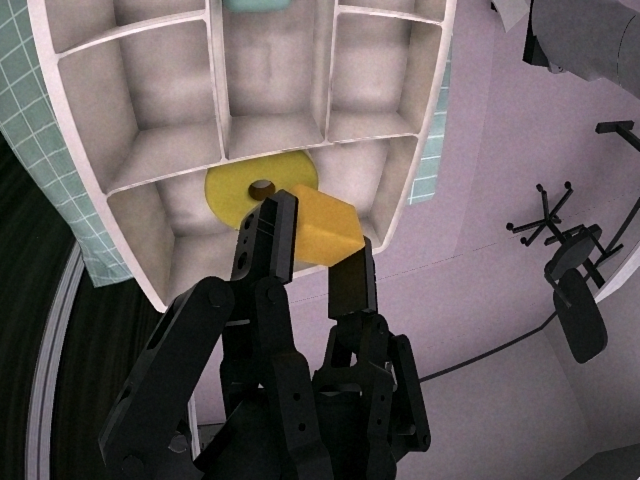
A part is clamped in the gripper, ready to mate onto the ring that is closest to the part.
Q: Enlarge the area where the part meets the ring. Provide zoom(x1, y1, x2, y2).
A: zoom(120, 10, 440, 330)
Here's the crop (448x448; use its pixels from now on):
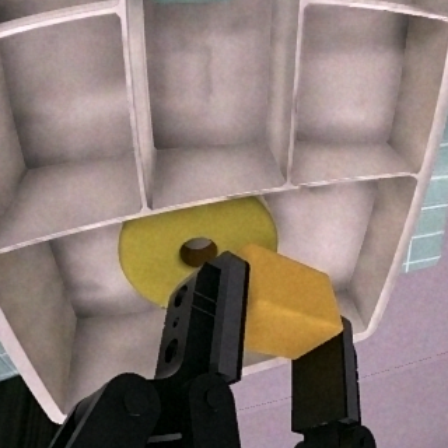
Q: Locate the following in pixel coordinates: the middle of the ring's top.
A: (199, 256)
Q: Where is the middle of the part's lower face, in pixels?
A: (267, 276)
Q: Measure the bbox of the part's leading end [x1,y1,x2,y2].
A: [201, 237, 330, 306]
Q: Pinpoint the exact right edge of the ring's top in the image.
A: (277, 241)
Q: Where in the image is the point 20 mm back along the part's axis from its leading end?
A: (278, 330)
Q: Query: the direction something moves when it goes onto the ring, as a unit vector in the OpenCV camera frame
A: [-0.20, -0.72, 0.66]
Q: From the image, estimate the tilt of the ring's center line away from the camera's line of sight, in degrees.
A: 38°
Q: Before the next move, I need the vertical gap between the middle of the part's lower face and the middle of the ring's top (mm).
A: 33 mm
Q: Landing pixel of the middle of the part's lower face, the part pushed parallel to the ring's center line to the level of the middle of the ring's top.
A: (252, 221)
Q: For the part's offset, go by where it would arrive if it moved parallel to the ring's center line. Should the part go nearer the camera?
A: No
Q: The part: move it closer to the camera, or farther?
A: Farther
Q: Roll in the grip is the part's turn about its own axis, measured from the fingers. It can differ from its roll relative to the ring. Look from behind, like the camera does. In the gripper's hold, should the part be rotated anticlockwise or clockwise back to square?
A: It should be rotated clockwise by 2 degrees.
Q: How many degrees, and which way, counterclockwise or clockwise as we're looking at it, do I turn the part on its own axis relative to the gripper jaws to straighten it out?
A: 2 degrees clockwise
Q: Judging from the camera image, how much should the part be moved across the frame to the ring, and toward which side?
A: 23 mm toward the left
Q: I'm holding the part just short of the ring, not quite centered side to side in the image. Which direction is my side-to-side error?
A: Rightward.
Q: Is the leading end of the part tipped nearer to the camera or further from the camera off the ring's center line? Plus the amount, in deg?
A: Nearer, 14°
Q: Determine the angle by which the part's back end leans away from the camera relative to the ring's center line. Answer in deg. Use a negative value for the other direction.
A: 14
